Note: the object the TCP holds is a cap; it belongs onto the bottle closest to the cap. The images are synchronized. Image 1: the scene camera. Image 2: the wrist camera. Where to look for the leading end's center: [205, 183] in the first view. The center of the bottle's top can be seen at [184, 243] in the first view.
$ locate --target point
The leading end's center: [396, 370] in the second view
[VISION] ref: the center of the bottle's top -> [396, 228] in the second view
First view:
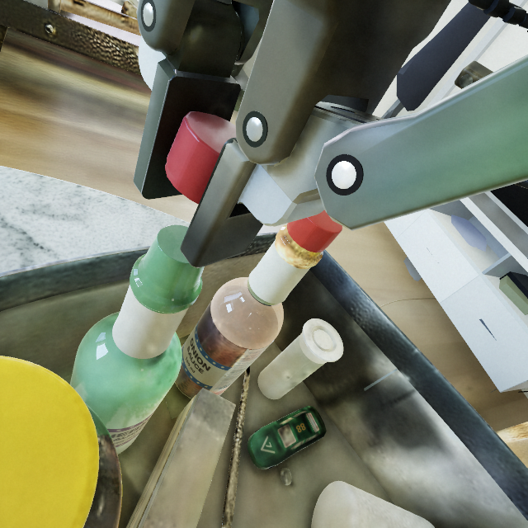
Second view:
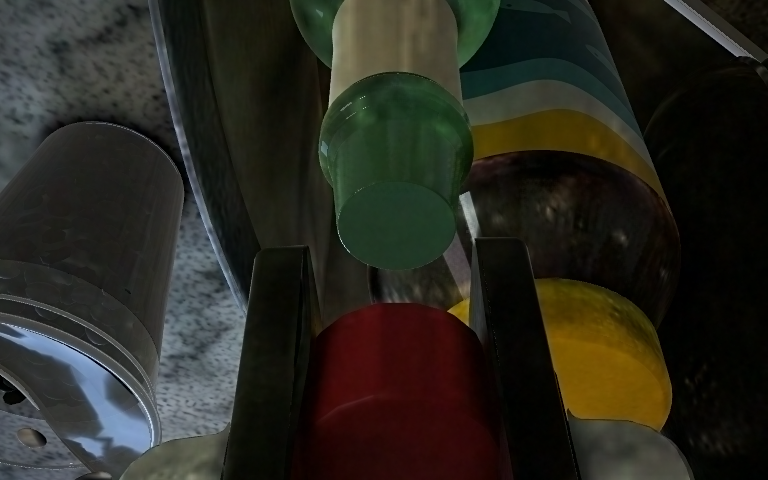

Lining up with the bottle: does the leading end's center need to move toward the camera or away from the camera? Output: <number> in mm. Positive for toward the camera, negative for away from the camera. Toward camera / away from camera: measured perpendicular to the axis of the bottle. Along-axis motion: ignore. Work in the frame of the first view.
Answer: -1.4

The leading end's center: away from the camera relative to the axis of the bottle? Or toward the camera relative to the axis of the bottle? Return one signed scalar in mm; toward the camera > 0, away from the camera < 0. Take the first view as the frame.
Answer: 1.4

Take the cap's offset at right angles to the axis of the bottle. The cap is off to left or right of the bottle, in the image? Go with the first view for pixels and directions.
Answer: Left

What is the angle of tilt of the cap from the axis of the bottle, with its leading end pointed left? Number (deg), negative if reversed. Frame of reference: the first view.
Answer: 4

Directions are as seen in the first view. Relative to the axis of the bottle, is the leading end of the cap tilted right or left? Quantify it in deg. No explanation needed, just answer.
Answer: Left, 4 deg

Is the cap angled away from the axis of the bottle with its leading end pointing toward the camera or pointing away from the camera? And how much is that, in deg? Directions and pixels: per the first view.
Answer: Toward, 2 deg

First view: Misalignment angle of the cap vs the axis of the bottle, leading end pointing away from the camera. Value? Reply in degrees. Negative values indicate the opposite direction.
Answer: -2
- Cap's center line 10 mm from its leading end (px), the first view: [221, 154]
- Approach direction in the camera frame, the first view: [-0.46, 0.64, 0.62]
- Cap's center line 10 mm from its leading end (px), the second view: [398, 433]
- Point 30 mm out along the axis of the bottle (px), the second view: [396, 392]
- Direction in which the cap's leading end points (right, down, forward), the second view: [-0.01, -0.61, 0.80]
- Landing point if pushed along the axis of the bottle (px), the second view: [396, 237]
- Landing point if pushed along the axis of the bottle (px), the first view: [179, 244]

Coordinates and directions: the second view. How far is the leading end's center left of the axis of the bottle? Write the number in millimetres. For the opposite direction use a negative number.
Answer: -0.1
